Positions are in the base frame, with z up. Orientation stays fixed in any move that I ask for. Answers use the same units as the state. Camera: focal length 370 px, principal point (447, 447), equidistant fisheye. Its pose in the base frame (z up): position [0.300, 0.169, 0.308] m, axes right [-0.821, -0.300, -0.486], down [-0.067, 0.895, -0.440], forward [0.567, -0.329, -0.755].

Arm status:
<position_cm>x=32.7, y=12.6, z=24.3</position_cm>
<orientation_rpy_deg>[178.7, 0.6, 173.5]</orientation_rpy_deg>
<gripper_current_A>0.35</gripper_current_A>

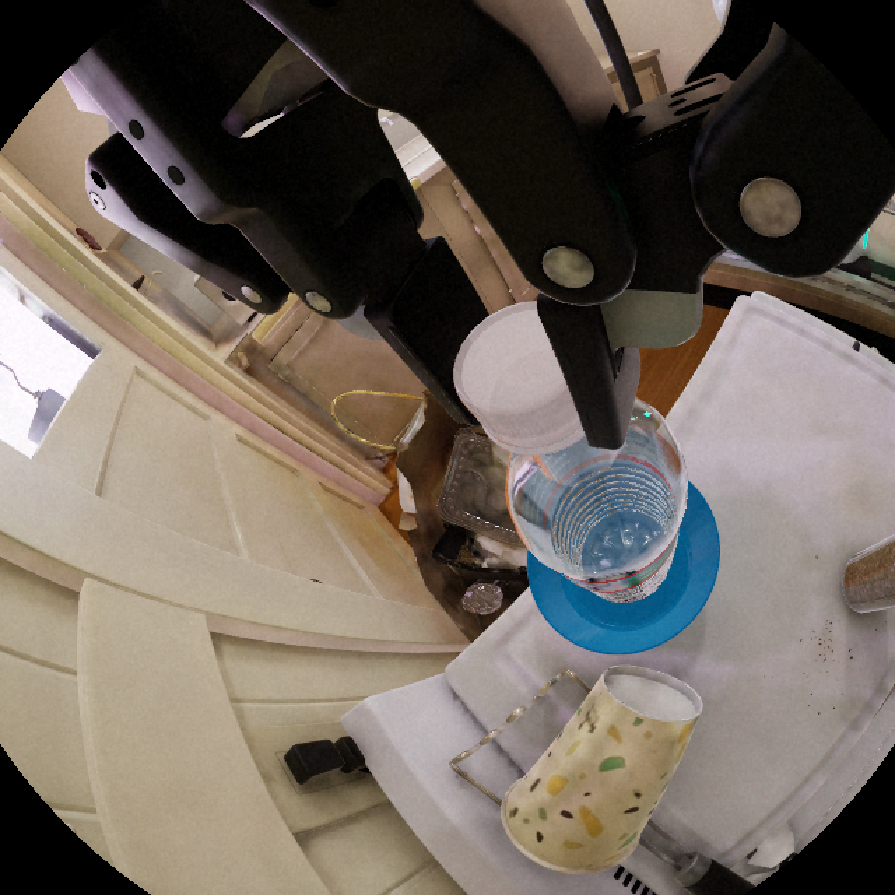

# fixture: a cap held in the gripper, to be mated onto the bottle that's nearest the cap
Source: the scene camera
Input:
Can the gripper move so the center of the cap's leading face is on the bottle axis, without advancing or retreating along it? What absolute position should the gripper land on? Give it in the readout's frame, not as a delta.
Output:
x=32.4, y=12.5, z=24.3
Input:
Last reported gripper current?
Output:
0.35 A
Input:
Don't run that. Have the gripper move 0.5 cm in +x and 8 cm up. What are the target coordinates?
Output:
x=33.2, y=12.6, z=32.3
